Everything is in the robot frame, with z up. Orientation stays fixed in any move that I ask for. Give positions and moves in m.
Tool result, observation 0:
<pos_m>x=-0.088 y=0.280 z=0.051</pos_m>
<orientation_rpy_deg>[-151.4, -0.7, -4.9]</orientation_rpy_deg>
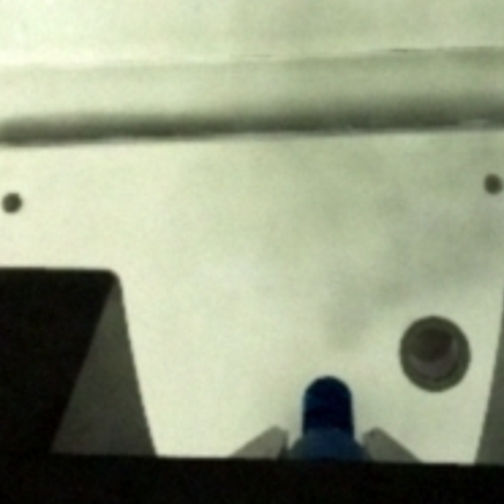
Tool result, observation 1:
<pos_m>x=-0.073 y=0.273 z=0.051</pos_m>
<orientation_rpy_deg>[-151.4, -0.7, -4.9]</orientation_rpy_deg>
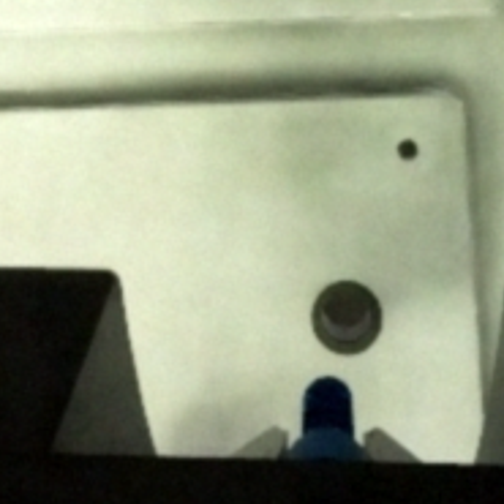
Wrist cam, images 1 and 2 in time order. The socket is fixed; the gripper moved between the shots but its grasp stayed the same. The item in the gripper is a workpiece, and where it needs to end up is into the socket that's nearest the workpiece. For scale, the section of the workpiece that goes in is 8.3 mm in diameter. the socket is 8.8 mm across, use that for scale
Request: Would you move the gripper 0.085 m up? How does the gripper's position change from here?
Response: x=0.000 y=0.000 z=0.085
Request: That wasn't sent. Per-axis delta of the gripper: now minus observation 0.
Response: x=0.015 y=-0.007 z=0.000
